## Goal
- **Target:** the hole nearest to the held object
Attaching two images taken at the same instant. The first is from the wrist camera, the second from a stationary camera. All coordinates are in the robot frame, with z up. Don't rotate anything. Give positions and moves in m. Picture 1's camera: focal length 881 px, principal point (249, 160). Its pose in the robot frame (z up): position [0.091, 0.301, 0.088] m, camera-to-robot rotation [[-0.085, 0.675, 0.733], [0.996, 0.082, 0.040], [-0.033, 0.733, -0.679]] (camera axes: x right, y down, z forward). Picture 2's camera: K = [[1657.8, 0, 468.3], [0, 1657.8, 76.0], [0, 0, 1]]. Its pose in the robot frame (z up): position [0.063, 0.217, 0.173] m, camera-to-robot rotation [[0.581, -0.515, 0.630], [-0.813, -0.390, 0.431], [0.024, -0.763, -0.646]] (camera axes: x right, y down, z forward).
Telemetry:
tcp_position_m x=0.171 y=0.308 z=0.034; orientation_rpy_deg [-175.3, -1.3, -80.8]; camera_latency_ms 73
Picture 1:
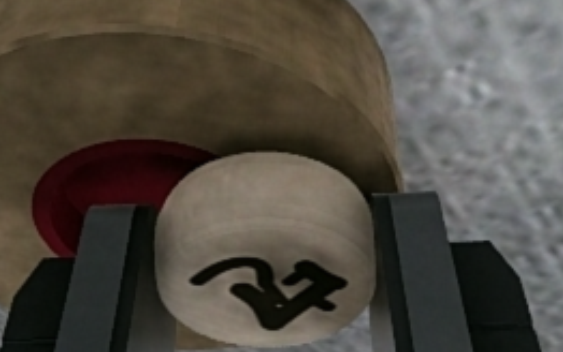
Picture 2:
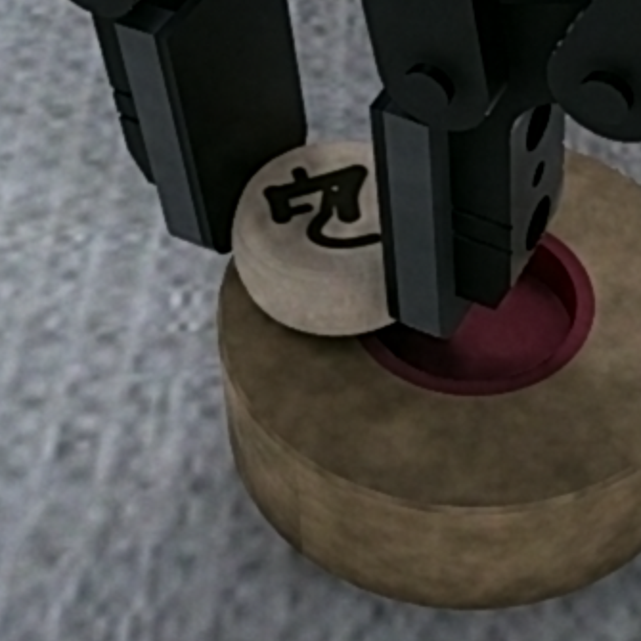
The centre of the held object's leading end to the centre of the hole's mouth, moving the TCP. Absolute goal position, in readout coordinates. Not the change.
x=0.180 y=0.295 z=0.030
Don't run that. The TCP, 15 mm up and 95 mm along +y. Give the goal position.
x=0.171 y=0.403 z=0.049
